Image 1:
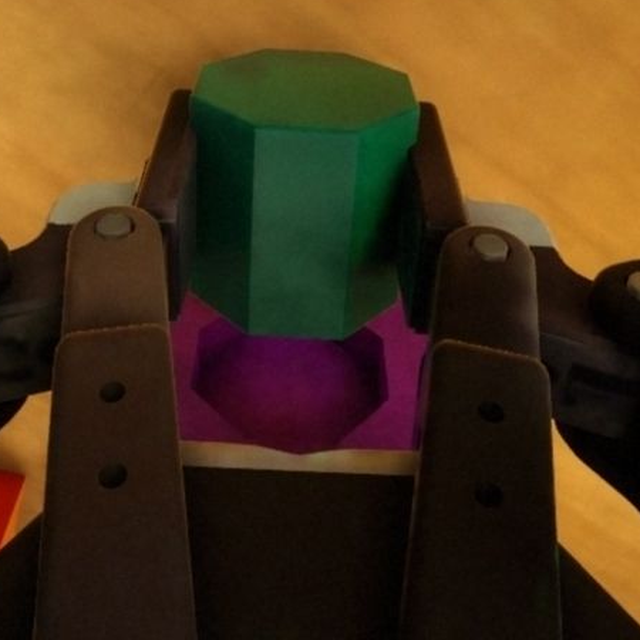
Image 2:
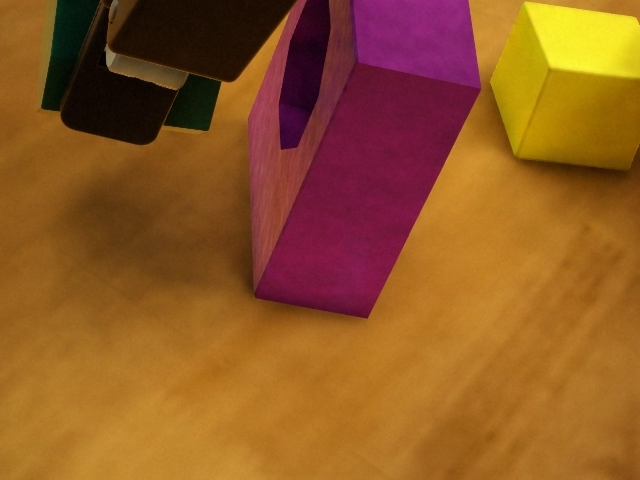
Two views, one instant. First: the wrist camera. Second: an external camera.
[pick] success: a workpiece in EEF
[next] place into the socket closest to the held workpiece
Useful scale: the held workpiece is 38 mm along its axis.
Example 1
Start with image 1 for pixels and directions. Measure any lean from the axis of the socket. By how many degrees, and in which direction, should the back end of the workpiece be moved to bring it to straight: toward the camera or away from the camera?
5°, toward the camera
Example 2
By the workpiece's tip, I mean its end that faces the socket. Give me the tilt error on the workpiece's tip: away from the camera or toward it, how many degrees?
Toward the camera, 5°
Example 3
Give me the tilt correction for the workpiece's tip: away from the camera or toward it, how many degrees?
Away from the camera, 5°
